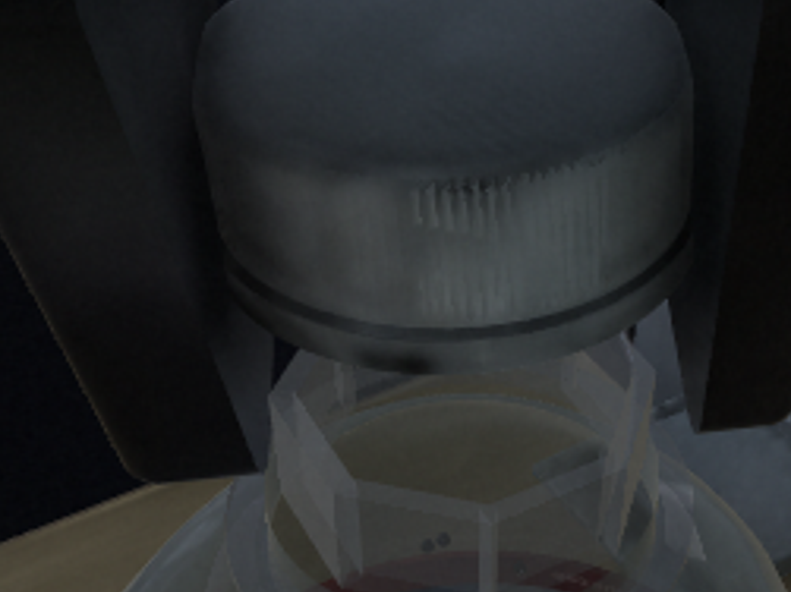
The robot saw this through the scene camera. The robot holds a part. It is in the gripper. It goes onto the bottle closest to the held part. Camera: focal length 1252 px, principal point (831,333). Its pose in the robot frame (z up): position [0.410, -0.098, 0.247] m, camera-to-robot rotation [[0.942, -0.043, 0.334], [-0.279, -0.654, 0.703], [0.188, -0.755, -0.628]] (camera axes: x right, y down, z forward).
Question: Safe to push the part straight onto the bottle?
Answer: Not yet. Swing the part's back end 4° right, pivoting on its bottom. Shift the part 5.4 mm towards the camera. Then guide it straight on.

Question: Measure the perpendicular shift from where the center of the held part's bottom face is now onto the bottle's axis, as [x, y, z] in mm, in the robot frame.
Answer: [0.0, -5.5, 0.0]

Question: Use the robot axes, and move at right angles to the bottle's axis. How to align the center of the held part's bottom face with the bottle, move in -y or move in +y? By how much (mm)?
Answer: 5.5 mm -y

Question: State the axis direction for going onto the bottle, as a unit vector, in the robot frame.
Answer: [0.00, 0.00, -1.00]
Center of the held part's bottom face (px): (466,220)
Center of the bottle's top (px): (472,382)
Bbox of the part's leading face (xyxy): [212, 101, 699, 378]
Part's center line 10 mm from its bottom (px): (453,77)
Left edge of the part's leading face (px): (214,227)
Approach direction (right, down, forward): [-0.19, 0.76, 0.63]
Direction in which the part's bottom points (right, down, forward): [-0.11, 0.76, 0.64]
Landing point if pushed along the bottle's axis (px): (466,326)
